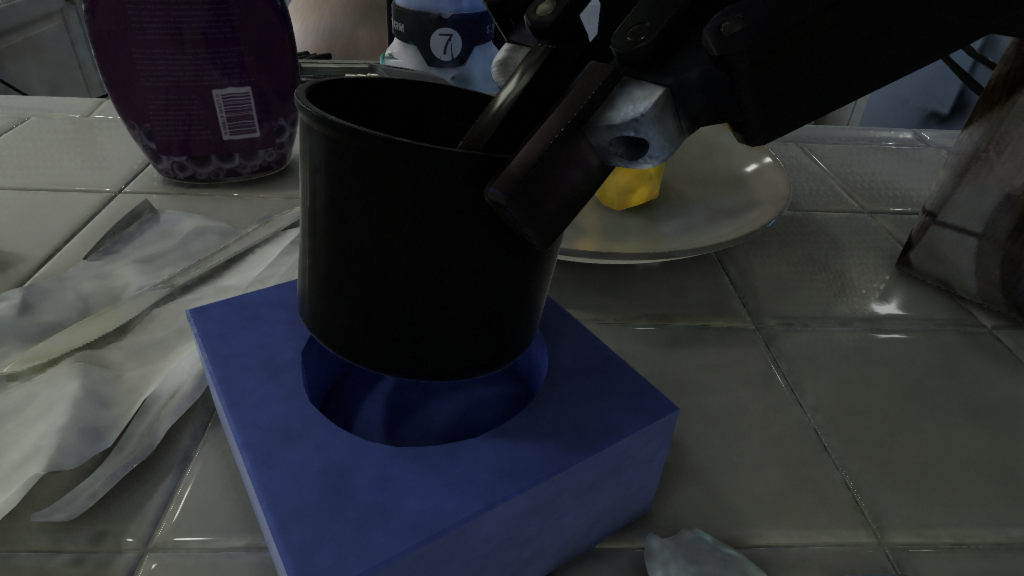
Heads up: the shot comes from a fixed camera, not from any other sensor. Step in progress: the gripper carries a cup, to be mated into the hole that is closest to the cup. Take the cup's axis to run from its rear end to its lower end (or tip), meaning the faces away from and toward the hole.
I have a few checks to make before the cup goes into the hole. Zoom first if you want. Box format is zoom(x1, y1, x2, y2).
zoom(120, 30, 640, 550)
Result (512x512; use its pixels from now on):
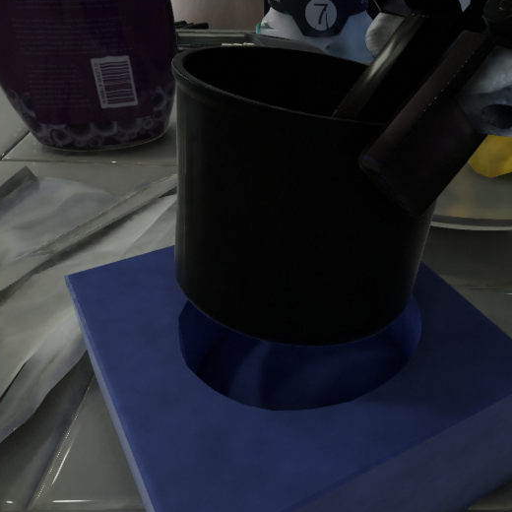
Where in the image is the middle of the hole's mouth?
(301, 316)
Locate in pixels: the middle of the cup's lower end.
(292, 283)
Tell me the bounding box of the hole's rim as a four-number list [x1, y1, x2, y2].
[178, 247, 421, 410]
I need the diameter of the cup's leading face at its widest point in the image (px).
224
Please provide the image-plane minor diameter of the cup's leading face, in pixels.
113
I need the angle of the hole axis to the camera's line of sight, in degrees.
49
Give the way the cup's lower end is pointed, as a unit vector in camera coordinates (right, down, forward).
[-0.21, 0.88, 0.44]
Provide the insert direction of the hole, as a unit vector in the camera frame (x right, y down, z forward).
[-0.05, 0.82, 0.58]
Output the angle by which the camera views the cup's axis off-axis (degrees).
60
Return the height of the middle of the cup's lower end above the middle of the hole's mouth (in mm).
9
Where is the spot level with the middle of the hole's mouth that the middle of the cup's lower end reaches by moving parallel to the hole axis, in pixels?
(293, 306)
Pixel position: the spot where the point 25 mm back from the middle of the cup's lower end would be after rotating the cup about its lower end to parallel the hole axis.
(289, 213)
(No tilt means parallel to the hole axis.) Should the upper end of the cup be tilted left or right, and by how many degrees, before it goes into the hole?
Left, 10 degrees
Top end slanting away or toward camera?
away
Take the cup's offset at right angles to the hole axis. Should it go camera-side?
Yes.
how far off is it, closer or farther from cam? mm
farther, 5 mm
